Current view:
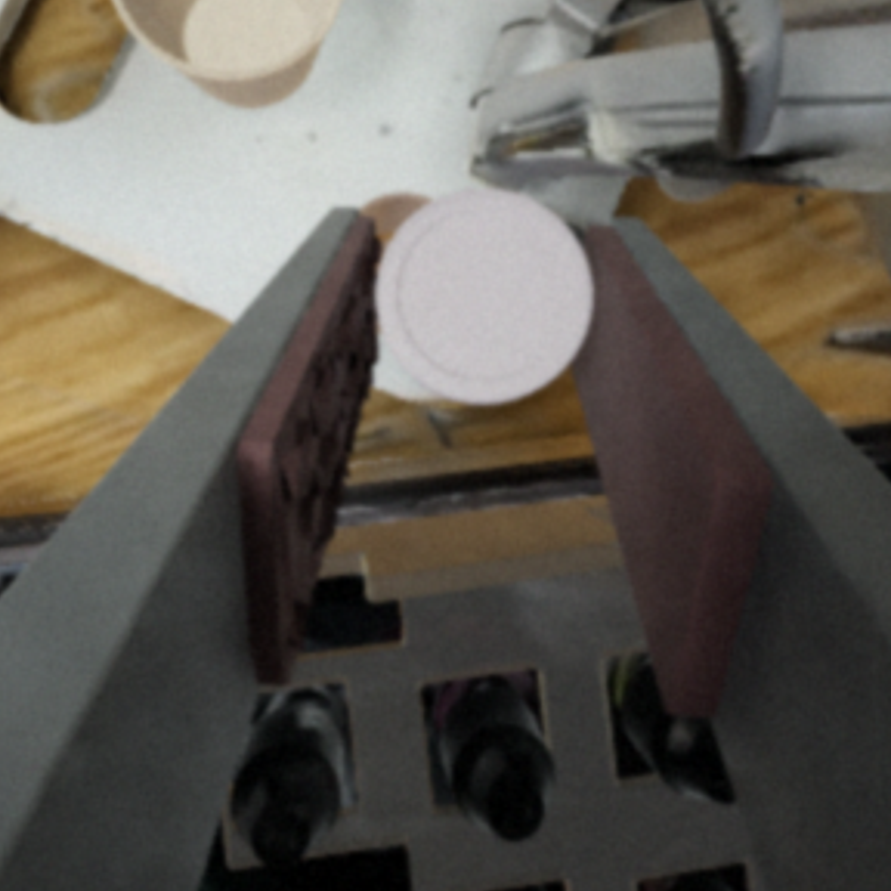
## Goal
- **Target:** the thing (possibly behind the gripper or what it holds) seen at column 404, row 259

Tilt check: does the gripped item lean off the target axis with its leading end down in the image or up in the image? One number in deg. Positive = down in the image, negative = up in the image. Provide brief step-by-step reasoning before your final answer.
Leading end at x=481, y=301
10 mm back along its center line: x=486, y=285
If it were straight, that would be at x=498, y=292
The difference has a component of 6.4 px up in the image
At about 9.88 px/mm, that's 6.4 / 9.88 = 0.6 mm
Its rear end leans asin(0.6 / 10) = 3° that way, so its leading end points down in the image
=> 3

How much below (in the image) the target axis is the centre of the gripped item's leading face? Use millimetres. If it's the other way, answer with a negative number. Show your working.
Leading end at x=481, y=301, target at x=404, y=259
Gap along the axis ≈ 33.4 mm
Pushed straight on, it lands at x=445, y=321
Its miss has a component of 61.0 px down in the image
Scale that way ≈ 6.34 px/mm
Offset = 61.0 / 6.34 = 9.6 mm
=> 9.6
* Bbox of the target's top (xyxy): [336, 191, 472, 327]
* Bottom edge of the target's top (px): x=404, y=328
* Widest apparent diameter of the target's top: 138 px
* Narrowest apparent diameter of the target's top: 133 px
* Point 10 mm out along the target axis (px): x=409, y=249
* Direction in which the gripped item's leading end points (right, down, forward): [0.03, 0.09, 1.00]
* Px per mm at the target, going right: 6.4
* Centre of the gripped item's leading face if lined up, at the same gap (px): x=425, y=216
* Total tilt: 8°
